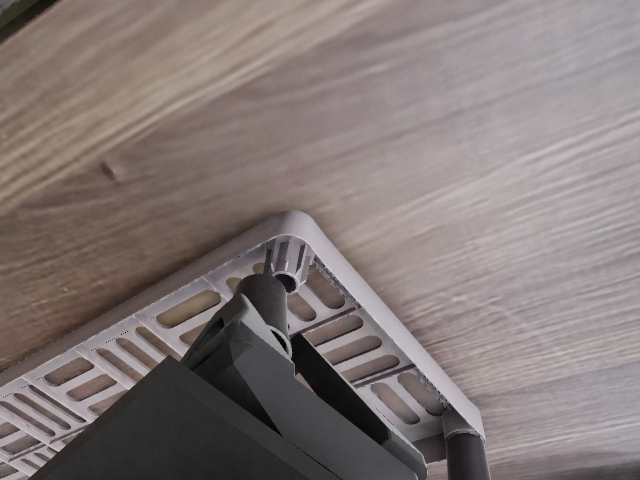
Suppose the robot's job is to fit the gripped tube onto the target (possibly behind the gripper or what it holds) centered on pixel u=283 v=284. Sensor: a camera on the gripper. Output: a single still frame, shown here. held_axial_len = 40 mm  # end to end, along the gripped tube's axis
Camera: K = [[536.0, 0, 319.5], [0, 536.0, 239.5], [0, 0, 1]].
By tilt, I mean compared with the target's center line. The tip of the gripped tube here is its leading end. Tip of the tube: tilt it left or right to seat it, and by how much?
Right by 5°

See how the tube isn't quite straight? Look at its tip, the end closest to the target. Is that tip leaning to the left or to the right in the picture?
Left

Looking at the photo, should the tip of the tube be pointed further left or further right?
It should be pointed further right.

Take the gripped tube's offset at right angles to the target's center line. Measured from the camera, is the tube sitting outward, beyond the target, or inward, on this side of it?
Outward

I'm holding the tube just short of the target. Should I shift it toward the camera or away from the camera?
I should shift it toward the camera.

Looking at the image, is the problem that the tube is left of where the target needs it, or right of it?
It's left of it.

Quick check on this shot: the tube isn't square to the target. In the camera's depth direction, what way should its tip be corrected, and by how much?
Toward the camera, 12°

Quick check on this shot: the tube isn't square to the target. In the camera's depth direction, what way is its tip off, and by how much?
Away from the camera, 12°
